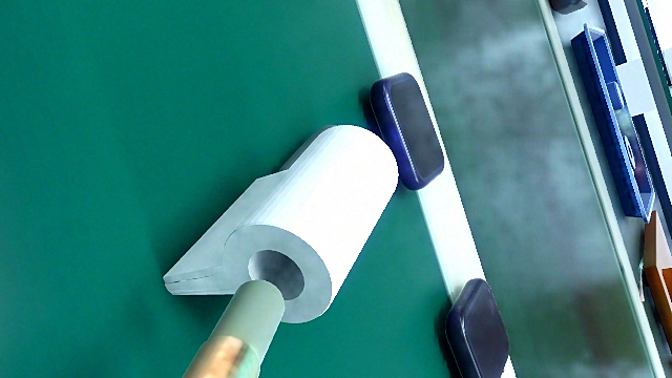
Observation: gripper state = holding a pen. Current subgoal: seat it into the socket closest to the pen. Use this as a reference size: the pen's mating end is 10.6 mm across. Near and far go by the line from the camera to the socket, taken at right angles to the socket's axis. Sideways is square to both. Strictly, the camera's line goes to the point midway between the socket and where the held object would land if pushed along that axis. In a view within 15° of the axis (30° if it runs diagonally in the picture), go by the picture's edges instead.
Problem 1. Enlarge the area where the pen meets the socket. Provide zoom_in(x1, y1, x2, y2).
zoom_in(130, 118, 390, 378)
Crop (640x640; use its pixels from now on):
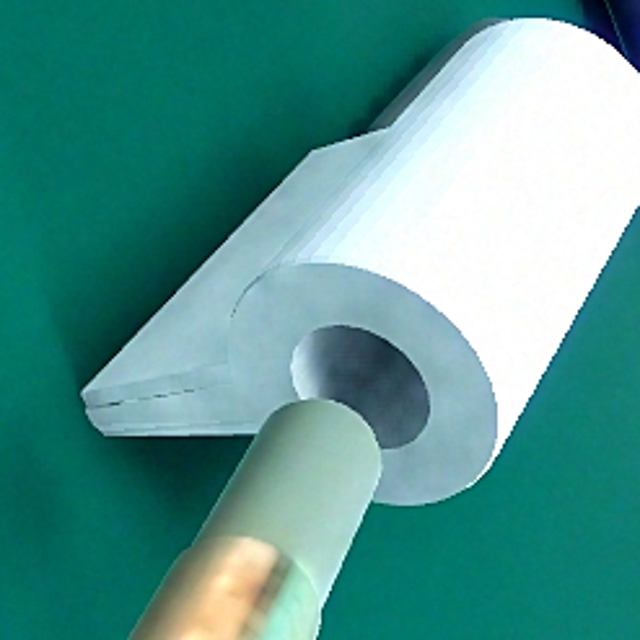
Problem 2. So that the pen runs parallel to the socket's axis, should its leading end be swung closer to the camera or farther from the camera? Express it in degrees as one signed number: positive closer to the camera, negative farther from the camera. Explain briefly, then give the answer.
Leading end at [325, 444]
10 mm back along its center line: [283, 525]
If it were straight, that would be at [263, 531]
The difference has a component of 14.4 px closer to the camera
At about 9.13 px/mm, that's 14.4 / 9.13 = 1.6 mm
Its rear end leans asin(1.6 / 10) = 9° that way, so its leading end points farther from the camera
=> 9
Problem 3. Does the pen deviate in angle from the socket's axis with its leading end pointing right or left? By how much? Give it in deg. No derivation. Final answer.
5° left
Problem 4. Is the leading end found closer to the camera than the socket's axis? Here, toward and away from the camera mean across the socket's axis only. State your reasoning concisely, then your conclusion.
Leading end at [325, 444], socket at [359, 388]
Gap along the axis ≈ 10.4 mm
Pushed straight in, it lands at [381, 366]
Its miss has a component of 30.7 px closer to the camera
Scale that way ≈ 8.69 px/mm
Offset = 30.7 / 8.69 = 3.5 mm
=> Yes
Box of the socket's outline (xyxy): [291, 324, 430, 449]
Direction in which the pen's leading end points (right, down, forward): [0.19, -0.42, 0.89]
